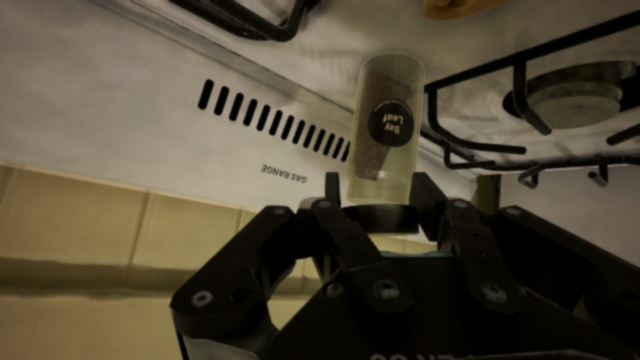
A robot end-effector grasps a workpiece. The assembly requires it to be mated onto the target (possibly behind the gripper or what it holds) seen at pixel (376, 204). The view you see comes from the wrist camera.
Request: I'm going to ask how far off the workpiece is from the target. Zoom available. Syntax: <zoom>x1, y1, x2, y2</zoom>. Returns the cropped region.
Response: <zoom>320, 150, 450, 280</zoom>
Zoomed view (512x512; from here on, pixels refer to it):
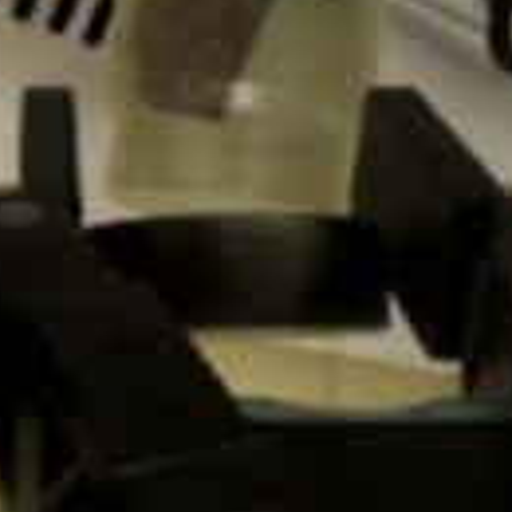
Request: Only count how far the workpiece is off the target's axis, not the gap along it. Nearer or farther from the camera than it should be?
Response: nearer
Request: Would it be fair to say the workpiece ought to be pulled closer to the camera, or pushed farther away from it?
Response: pushed
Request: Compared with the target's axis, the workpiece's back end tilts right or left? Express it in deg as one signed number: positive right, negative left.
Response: 10
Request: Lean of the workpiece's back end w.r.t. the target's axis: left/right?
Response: right
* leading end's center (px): [218, 233]
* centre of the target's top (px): [224, 213]
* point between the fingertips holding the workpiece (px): [208, 146]
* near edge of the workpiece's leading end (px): [220, 211]
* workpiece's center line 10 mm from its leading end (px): [222, 306]
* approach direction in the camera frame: [0.15, -0.97, 0.18]
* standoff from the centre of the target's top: 5 mm
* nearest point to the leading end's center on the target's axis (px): [220, 247]
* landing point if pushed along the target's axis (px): [223, 195]
